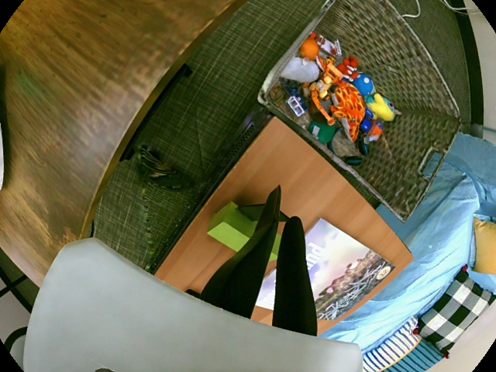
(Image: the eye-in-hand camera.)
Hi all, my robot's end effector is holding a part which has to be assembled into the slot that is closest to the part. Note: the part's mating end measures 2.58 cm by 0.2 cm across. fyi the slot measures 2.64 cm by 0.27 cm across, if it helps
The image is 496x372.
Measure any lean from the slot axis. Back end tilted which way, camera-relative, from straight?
Toward the camera.

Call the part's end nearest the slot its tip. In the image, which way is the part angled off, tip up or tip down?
Tip up
